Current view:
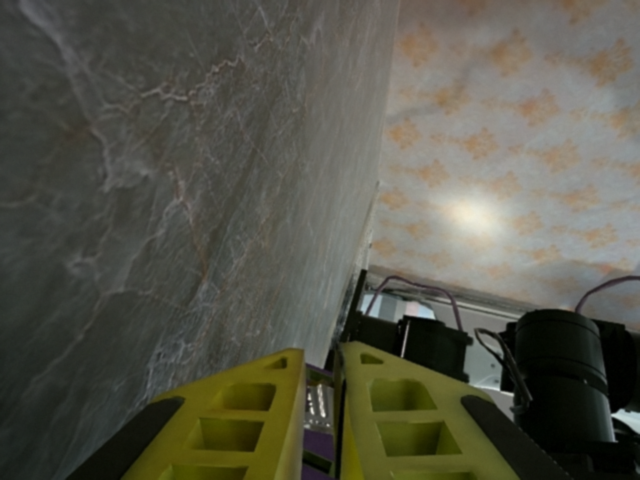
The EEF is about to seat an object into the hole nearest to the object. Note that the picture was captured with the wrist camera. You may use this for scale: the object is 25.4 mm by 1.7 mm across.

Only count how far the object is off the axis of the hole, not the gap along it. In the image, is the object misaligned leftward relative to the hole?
No
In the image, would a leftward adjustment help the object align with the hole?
Yes
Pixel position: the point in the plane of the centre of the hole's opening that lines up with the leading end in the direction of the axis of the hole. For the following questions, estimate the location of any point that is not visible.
[326, 471]
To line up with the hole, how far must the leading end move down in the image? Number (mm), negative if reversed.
-6.4
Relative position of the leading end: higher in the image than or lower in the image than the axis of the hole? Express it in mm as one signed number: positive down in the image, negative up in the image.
6.4
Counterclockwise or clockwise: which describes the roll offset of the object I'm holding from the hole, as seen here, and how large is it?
Counterclockwise, 12°.
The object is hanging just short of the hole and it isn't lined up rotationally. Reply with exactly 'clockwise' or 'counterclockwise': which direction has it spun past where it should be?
counterclockwise
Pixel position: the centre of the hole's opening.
[303, 456]
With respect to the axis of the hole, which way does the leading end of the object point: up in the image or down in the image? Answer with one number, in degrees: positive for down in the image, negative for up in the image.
-4
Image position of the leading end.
[325, 430]
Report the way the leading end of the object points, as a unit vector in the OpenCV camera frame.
[0.03, 0.64, 0.77]
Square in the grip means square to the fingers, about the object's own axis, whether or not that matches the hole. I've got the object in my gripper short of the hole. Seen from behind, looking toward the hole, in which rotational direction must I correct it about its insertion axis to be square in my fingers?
Counter-clockwise
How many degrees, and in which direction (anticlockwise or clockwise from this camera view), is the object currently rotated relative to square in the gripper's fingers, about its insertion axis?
10°, clockwise
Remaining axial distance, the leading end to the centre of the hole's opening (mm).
Can't tell exactly from nearly end-on: roughly 46 to 68 mm. A look from the side would settle it.
